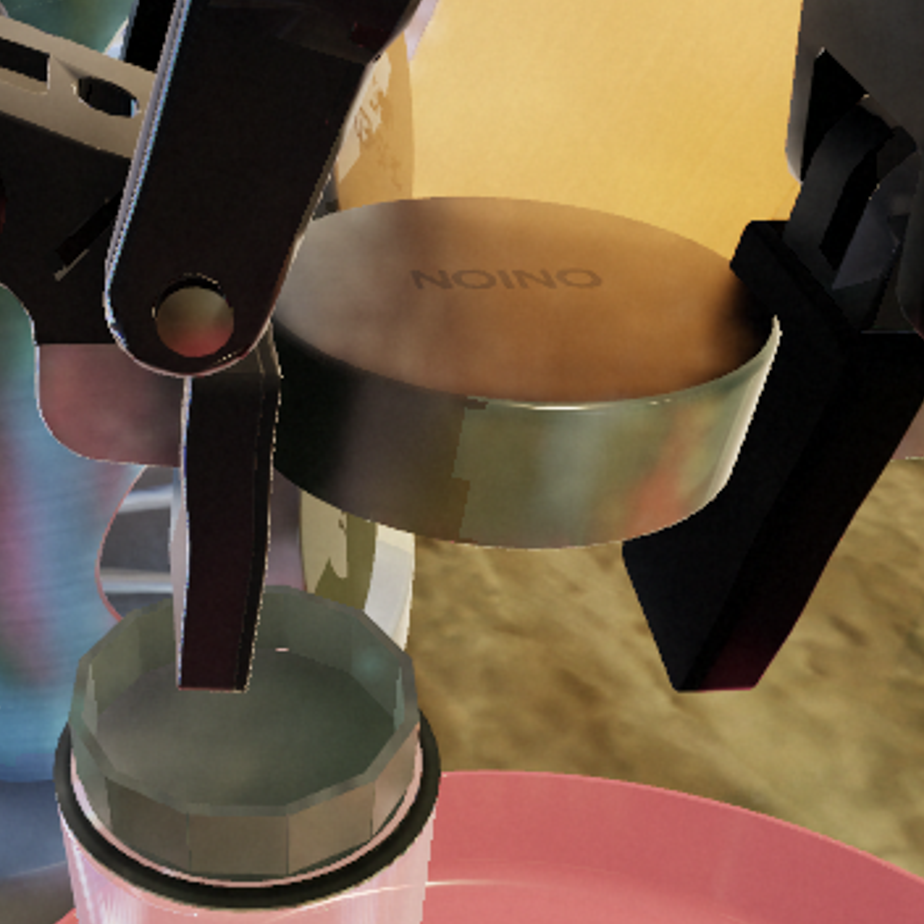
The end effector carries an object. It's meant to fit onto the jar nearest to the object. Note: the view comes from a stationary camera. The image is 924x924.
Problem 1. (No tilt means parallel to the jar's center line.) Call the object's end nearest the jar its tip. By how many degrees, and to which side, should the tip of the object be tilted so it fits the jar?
4° to the right

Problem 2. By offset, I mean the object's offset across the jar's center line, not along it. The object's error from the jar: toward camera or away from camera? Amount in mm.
Away from camera, 6.6 mm.

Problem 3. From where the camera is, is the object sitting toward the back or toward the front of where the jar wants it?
back

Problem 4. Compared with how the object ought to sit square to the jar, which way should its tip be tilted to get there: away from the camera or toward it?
Away from the camera

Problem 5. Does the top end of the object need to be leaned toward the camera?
Yes

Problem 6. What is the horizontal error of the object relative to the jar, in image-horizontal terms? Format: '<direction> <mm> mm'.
right 21.7 mm

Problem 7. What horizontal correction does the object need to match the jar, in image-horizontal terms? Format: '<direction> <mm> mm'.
left 21.7 mm

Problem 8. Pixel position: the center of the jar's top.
(241, 689)

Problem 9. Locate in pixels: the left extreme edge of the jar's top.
(71, 681)

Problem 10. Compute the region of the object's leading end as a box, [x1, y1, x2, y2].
[241, 315, 733, 552]

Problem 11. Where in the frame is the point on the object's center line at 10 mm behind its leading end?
(500, 312)

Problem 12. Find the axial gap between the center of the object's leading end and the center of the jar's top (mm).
29.2

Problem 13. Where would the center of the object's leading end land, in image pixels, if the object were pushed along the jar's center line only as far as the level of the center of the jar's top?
(449, 657)

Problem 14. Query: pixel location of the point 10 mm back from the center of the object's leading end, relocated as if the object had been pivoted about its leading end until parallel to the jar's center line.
(491, 314)
